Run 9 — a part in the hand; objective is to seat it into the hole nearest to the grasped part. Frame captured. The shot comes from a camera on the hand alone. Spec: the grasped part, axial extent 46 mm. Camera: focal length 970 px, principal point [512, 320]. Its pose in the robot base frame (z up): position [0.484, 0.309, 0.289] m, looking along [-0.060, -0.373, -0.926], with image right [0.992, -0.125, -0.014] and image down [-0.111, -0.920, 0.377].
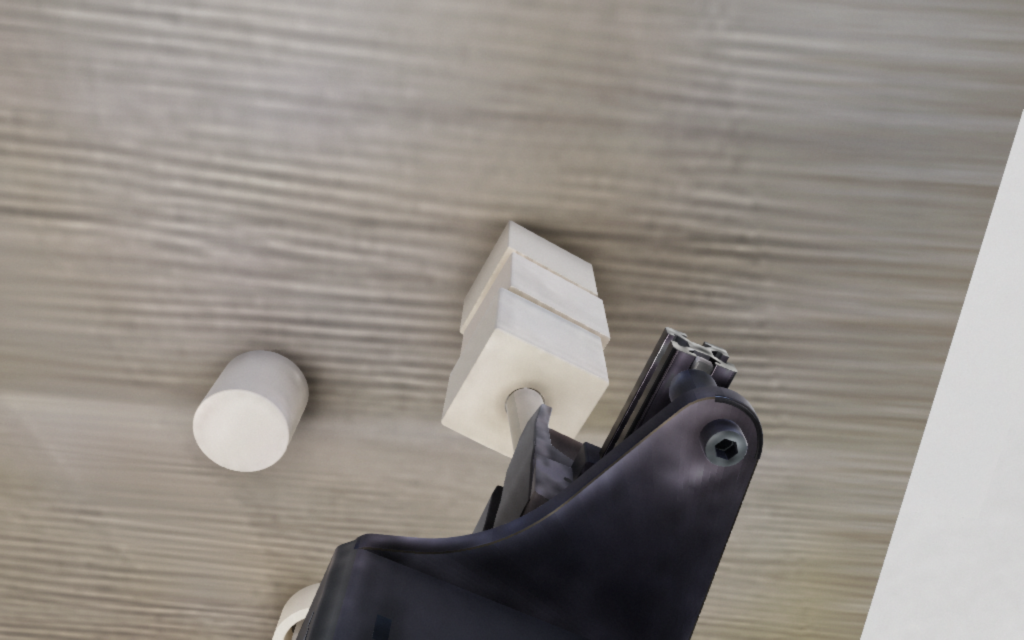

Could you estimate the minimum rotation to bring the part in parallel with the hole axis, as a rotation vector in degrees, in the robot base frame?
[1, -5, 0]

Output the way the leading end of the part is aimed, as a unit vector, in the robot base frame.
[-0.09, -0.01, -1.00]

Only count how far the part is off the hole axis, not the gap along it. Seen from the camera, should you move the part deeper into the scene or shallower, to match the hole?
Deeper

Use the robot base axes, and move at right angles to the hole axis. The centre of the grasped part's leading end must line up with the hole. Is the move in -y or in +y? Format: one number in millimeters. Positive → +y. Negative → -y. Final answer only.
-3

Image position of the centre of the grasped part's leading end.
[524, 404]

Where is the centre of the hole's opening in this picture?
[525, 405]

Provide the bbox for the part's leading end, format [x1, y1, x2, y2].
[506, 387, 543, 421]

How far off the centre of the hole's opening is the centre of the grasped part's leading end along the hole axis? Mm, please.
4 mm

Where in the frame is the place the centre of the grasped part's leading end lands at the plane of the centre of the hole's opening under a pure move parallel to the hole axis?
[524, 396]

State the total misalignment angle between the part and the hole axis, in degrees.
5°
